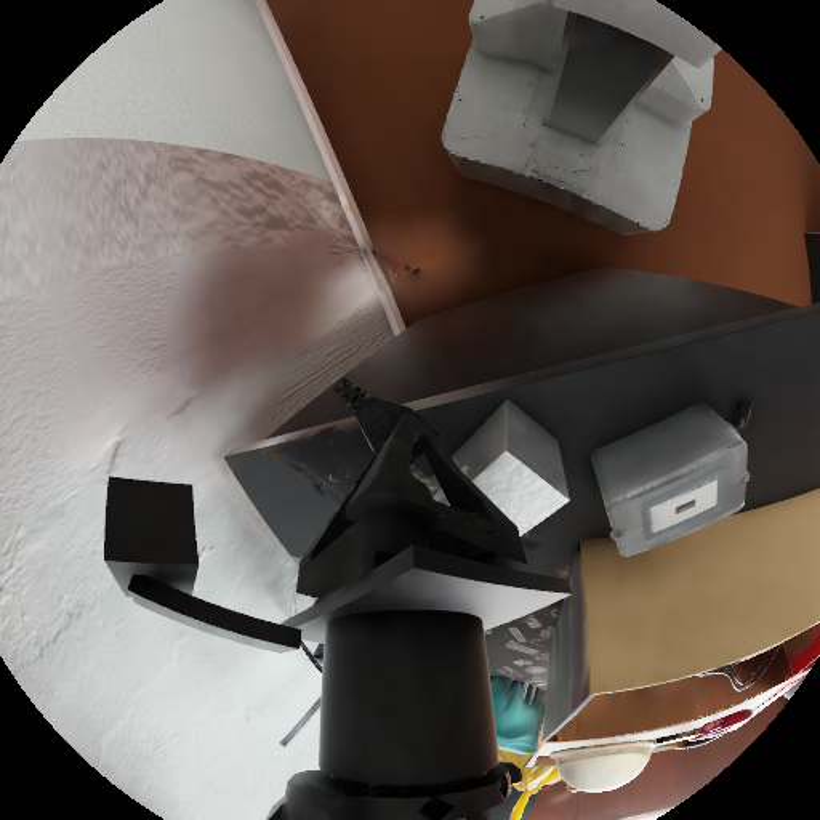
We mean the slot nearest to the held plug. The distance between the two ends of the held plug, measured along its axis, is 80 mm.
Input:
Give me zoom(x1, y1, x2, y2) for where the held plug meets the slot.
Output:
zoom(320, 340, 560, 580)
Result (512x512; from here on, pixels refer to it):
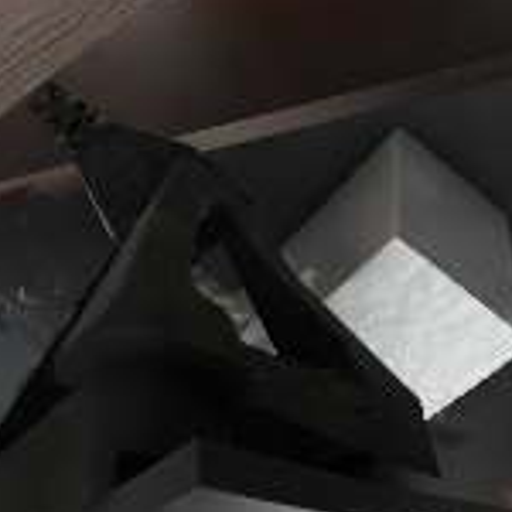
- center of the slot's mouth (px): [273, 312]
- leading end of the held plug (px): [269, 295]
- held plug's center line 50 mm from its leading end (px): [127, 171]
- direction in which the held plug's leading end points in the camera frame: [0.75, 0.66, 0.05]
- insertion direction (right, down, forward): [0.80, 0.60, 0.05]
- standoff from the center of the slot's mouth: 3.8 mm
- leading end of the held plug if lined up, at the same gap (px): [262, 304]
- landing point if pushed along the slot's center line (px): [281, 303]
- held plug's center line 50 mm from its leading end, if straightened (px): [117, 183]
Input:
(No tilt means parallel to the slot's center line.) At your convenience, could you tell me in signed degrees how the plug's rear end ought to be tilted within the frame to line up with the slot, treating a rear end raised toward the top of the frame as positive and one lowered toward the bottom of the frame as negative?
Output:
-4.6°
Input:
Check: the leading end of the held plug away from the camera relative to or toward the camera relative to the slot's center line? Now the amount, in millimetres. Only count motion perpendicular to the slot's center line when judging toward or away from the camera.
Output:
Hard to tell from this view: somewhere between 12.0 mm toward and 2.0 mm away. I'd look again from closer, or from another side.
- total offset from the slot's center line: 3.1 mm
